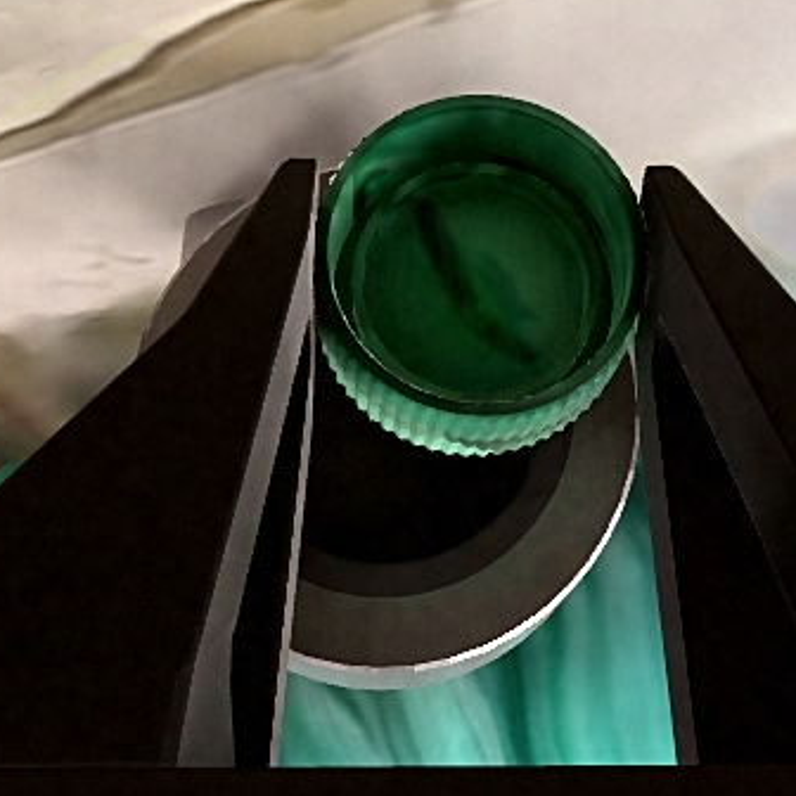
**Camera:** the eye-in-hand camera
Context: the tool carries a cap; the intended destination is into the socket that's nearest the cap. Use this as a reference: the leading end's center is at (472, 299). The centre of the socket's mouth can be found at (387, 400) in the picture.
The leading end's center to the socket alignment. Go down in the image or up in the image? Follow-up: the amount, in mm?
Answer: Down, 7.4 mm

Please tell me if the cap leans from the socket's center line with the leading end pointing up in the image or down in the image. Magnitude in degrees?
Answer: 0°
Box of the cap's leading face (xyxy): [314, 151, 628, 458]
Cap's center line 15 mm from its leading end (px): (481, 255)
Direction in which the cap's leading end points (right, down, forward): [-0.07, 0.41, 0.91]
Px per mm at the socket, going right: 9.5

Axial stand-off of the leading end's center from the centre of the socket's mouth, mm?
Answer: Can't tell exactly when looking along the axis: roughly 10 to 29 mm. A look from the side would help.
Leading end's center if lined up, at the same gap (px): (387, 370)
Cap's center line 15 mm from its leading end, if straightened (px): (480, 254)
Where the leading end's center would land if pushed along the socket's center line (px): (466, 333)
